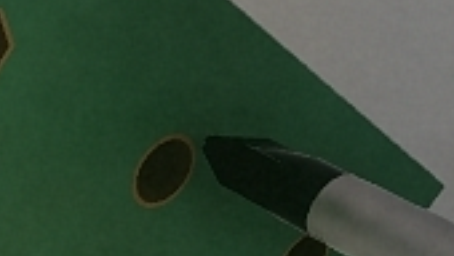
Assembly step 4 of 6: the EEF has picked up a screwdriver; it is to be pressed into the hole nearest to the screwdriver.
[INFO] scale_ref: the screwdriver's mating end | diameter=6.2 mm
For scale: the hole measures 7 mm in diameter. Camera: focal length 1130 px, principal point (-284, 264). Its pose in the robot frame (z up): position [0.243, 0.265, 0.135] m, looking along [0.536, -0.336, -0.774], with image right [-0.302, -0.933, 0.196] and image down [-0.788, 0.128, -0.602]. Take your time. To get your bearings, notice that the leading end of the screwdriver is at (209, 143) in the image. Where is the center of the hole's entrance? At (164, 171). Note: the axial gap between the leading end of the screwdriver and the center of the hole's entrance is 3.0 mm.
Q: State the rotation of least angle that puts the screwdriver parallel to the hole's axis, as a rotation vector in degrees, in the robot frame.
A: [0, 1, 0]
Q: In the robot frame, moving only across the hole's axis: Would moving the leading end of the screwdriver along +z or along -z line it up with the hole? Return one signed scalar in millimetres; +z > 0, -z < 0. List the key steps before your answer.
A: Move toward the bottom of the picture ≈ 4.3 mm, along [-0.40, 0.43, -0.81]
Move to the far side ≈ 0.3 mm, along [-0.13, -0.90, -0.42]
z: 4.3 × -0.81 + 0.3 × -0.42 = -3.6 mm
Final answer: -3.6
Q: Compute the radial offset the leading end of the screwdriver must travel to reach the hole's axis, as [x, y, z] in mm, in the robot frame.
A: [-1.8, 1.6, -3.6]
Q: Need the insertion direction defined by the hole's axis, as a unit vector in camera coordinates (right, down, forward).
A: [-0.41, -0.46, 0.79]
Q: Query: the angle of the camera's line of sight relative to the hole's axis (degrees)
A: 52°
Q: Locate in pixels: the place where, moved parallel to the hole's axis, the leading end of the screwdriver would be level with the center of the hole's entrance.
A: (186, 132)
